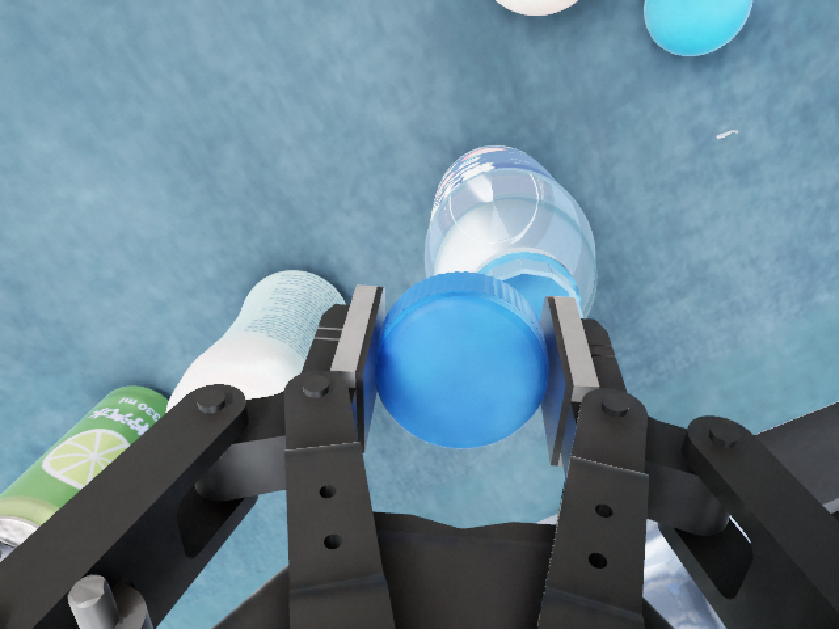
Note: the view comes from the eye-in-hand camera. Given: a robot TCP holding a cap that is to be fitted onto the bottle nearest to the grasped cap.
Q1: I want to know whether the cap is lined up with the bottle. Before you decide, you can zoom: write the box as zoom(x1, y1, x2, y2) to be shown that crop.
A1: zoom(140, 20, 610, 490)
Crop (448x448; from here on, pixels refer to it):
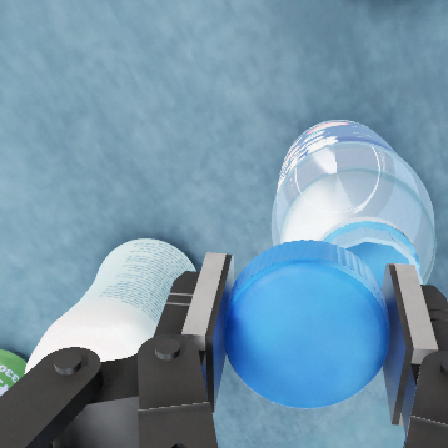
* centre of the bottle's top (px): (368, 288)
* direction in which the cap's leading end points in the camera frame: [0.06, -0.36, 0.93]
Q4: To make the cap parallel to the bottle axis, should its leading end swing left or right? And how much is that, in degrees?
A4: 1 degree left
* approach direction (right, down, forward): [0.05, -0.34, 0.94]
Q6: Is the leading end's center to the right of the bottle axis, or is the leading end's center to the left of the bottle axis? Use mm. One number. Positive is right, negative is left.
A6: -18.7
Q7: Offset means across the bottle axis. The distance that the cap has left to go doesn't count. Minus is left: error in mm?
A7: -18.7 mm
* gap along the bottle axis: 42.2 mm
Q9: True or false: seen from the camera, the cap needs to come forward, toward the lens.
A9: False
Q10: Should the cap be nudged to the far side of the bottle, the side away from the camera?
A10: Yes
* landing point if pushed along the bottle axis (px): (304, 261)
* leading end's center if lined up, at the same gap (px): (385, 345)
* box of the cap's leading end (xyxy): [227, 238, 385, 381]
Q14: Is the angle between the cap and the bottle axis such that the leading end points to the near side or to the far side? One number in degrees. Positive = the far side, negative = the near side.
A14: -1
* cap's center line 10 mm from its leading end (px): (306, 330)
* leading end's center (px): (306, 313)
